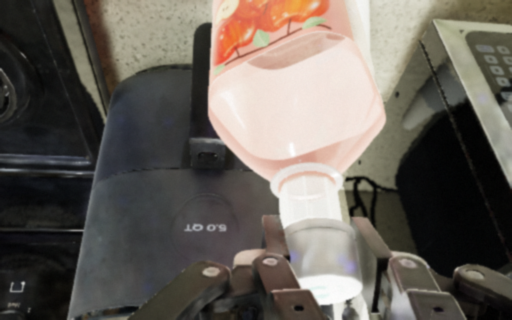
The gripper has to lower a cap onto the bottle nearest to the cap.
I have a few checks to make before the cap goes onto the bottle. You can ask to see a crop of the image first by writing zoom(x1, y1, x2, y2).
zoom(240, 180, 380, 320)
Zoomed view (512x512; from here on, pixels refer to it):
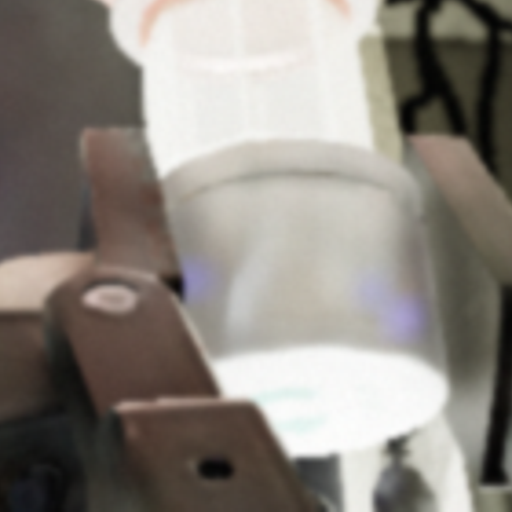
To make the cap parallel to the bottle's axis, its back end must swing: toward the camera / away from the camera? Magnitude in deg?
4° away
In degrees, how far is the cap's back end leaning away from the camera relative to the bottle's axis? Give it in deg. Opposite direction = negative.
-4
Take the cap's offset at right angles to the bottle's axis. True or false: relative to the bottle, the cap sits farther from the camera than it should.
False
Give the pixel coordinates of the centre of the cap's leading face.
(279, 207)
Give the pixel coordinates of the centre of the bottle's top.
(262, 183)
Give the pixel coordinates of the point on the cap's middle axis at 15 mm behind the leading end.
(294, 333)
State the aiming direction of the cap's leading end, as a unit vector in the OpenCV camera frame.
[-0.01, -0.77, 0.64]
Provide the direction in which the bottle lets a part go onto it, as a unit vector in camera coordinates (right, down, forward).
[-0.03, -0.81, 0.58]
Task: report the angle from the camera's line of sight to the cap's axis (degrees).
62
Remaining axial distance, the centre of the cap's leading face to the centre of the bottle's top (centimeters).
0.43 cm
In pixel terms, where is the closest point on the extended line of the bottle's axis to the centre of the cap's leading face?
(266, 217)
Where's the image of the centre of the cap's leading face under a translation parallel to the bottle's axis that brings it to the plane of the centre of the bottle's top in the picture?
(275, 173)
